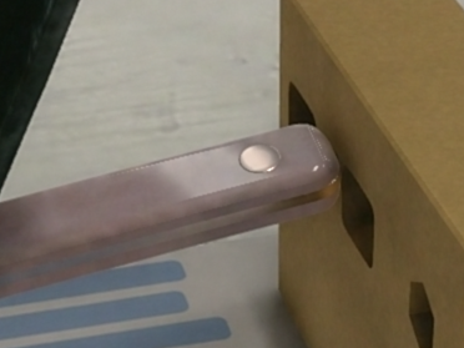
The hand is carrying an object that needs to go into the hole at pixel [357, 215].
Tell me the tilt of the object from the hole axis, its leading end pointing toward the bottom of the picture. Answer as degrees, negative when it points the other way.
-6

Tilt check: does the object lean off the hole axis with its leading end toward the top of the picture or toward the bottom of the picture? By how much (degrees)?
up, 6 degrees

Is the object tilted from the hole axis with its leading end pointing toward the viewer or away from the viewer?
toward

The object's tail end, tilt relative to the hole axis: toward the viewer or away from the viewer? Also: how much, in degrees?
away, 6 degrees

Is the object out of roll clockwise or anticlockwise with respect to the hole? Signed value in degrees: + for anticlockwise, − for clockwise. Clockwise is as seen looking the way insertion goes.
-11

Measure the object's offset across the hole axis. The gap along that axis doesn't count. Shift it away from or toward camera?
Toward

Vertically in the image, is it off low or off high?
High

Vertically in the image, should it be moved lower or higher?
Lower

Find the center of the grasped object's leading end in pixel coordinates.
(337, 160)

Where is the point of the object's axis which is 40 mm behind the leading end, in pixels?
(63, 233)

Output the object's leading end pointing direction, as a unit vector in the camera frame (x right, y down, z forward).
[0.96, -0.26, 0.09]

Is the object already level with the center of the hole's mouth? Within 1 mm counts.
yes

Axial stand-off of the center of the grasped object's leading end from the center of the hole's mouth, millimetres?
0.3 mm

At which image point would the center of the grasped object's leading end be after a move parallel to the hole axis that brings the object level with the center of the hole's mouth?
(339, 160)

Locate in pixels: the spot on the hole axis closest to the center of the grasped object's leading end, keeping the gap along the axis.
(355, 216)
